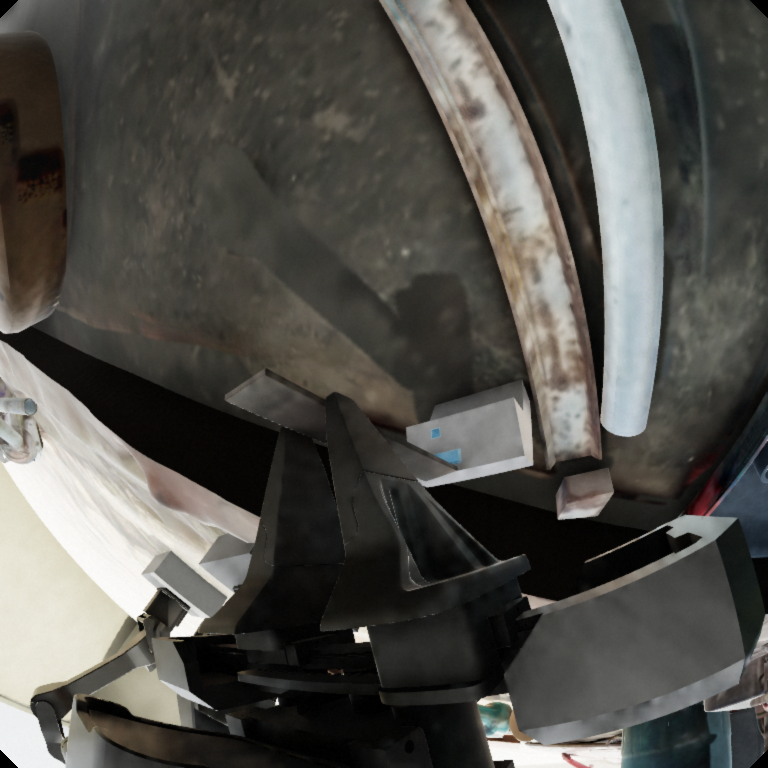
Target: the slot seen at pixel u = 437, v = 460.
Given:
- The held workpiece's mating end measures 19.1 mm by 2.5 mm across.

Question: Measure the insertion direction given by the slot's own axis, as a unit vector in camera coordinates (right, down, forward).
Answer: [0.55, 0.39, 0.74]
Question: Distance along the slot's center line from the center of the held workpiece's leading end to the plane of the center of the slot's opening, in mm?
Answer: 3 mm
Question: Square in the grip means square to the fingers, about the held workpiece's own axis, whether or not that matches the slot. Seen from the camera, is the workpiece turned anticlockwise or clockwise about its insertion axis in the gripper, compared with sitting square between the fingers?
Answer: Clockwise
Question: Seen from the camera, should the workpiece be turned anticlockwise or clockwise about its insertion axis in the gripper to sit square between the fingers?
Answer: Anticlockwise
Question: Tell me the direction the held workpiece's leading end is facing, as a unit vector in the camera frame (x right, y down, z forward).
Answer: [0.60, 0.40, 0.69]
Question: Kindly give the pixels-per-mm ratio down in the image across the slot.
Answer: 1.9
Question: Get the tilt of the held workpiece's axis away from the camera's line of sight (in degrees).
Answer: 32 degrees
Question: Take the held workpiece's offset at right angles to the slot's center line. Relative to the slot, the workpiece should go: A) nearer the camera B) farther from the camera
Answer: B
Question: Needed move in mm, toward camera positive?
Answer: -7 mm
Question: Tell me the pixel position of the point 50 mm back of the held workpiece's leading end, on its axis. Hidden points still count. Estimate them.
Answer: (383, 448)
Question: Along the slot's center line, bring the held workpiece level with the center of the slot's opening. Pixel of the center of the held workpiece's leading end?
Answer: (444, 475)
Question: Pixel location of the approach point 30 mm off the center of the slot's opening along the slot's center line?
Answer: (410, 446)
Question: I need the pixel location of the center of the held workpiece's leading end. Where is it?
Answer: (441, 474)
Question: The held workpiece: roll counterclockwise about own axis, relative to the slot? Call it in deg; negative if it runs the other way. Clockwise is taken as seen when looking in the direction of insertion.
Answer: 8
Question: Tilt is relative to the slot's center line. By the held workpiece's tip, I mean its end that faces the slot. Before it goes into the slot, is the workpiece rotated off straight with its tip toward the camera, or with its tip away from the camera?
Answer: It's rotated with its tip toward the camera.
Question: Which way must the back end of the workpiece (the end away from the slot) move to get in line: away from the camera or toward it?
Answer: Toward it
